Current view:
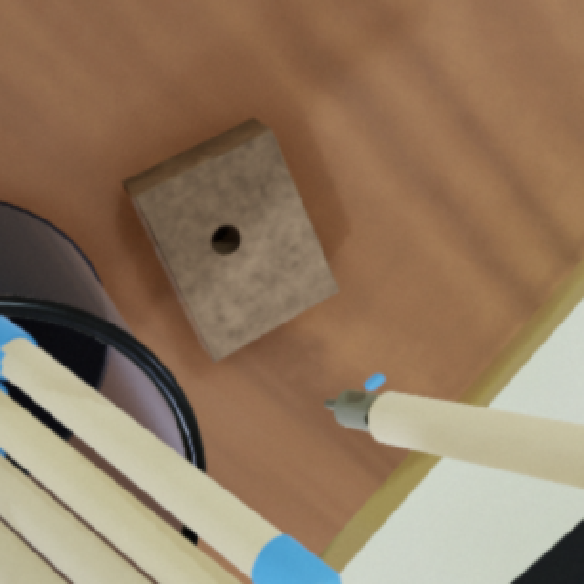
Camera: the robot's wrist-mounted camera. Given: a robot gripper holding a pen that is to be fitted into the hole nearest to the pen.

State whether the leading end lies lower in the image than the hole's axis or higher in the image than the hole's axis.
lower
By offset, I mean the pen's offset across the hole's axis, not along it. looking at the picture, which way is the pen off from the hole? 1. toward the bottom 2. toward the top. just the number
1
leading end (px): [326, 402]
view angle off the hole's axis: 23°
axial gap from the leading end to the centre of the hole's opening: 91.2 mm
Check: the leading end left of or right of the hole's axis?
left
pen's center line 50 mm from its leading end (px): [508, 439]
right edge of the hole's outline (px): [241, 238]
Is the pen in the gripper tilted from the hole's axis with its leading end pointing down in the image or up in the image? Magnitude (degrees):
down, 13°
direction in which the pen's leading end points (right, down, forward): [-0.67, 0.10, 0.73]
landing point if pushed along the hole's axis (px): [203, 263]
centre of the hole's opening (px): [226, 240]
